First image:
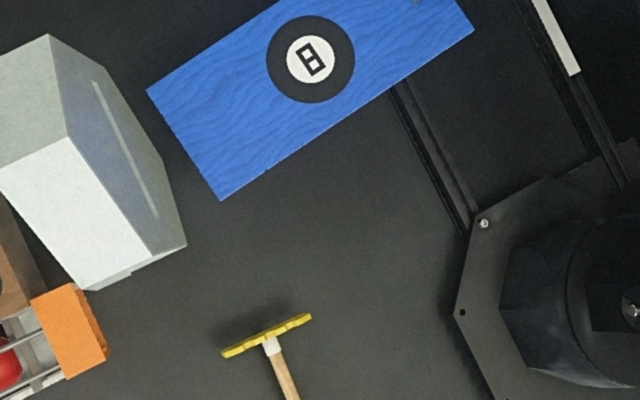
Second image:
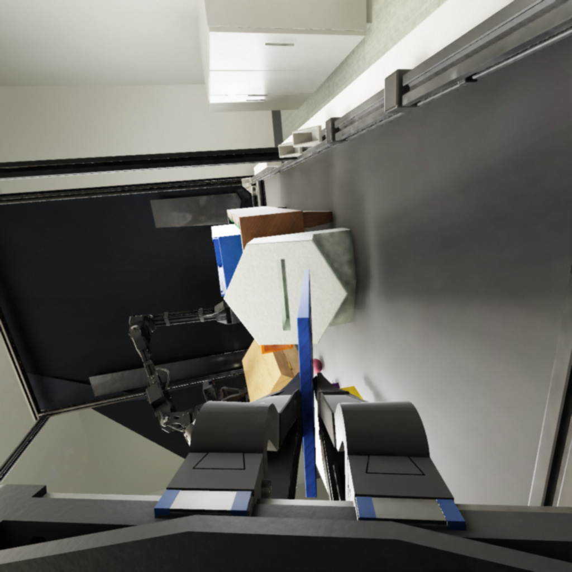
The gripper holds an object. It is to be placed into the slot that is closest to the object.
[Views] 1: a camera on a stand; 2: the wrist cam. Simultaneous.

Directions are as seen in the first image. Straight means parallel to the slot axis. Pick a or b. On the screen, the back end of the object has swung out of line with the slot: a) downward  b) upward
b

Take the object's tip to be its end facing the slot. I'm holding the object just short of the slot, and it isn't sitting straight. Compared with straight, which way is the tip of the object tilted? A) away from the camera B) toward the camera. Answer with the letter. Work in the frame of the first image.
B

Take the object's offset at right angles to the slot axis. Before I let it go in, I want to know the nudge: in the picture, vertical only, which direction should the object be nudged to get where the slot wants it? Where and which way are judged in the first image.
Up

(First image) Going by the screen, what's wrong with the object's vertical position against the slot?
It's low

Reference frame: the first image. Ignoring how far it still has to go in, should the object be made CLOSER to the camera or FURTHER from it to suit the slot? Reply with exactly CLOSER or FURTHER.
CLOSER

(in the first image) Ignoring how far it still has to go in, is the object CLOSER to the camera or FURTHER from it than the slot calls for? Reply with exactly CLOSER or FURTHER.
FURTHER
